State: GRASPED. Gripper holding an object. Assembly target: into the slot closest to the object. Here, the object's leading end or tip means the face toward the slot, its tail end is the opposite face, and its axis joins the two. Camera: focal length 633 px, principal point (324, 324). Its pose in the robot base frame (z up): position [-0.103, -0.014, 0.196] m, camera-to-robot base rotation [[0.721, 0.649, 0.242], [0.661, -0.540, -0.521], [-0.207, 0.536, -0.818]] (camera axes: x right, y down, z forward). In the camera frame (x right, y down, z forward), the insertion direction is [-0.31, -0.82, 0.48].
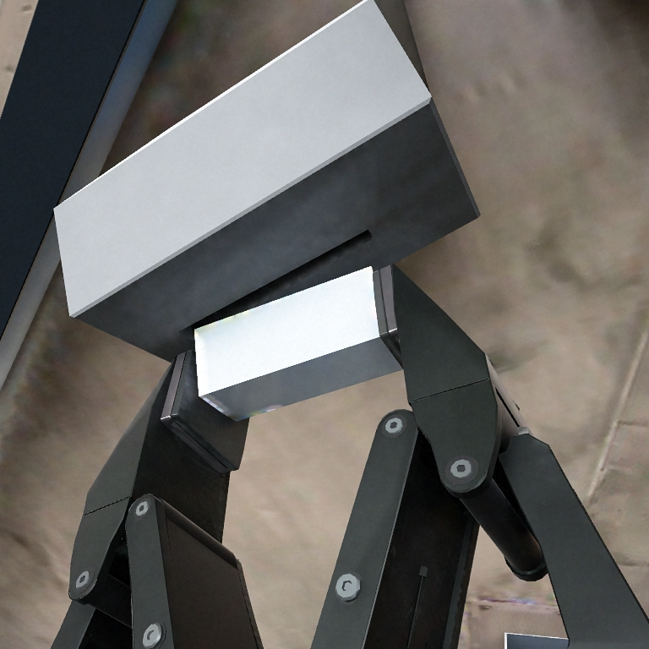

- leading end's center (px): (279, 299)
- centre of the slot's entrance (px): (273, 286)
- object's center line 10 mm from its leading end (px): (282, 335)
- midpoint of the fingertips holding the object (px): (305, 339)
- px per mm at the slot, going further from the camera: 2.3
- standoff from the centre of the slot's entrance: 5 mm
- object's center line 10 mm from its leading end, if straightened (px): (291, 334)
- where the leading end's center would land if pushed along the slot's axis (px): (273, 282)
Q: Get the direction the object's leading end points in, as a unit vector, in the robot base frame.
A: [-0.52, 0.12, -0.85]
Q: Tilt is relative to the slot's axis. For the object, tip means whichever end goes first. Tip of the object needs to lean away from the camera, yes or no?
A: No
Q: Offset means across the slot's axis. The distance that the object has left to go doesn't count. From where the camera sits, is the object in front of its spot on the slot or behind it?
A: in front
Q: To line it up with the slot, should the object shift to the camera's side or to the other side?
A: the other side
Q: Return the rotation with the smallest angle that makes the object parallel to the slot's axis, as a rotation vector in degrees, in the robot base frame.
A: [-6, 9, 5]
